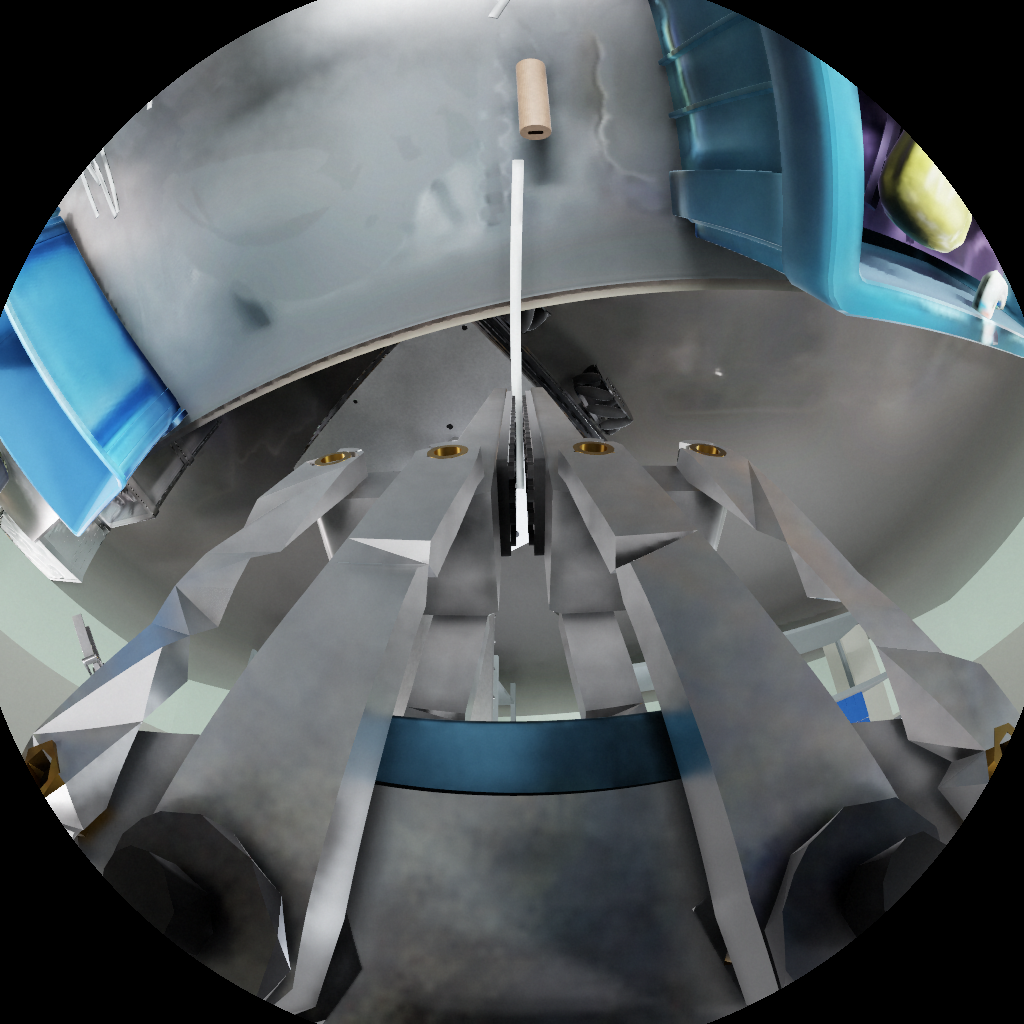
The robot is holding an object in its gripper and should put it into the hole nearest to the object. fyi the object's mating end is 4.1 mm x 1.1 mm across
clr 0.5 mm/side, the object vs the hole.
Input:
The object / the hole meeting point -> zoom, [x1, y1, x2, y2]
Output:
[450, 120, 610, 280]
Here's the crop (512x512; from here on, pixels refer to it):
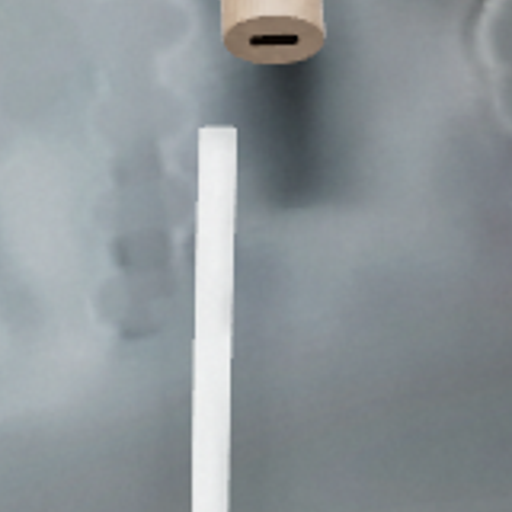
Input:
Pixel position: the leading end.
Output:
(218, 128)
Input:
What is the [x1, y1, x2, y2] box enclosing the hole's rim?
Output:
[248, 34, 299, 46]
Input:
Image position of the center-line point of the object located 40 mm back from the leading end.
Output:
(222, 501)
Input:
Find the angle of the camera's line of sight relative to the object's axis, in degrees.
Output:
74°
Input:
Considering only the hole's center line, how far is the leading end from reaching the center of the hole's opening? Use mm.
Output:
15 mm
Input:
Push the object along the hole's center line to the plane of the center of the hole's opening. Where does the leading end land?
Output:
(212, 17)
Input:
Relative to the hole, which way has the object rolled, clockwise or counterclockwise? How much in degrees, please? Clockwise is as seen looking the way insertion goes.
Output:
Can't tell exactly from this view: somewhere between 9° clockwise and 26° counterclockwise. A closer look or another angle would help.
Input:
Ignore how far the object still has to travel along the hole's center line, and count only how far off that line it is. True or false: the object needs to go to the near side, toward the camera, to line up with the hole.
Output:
False
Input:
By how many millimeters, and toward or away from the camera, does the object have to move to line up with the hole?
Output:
5 mm away from the camera.
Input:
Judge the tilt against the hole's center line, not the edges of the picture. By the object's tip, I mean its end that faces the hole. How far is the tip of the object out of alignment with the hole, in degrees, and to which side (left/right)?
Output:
2 degrees, right
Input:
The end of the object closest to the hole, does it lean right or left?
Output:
It leans right.
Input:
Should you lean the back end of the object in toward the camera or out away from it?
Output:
toward
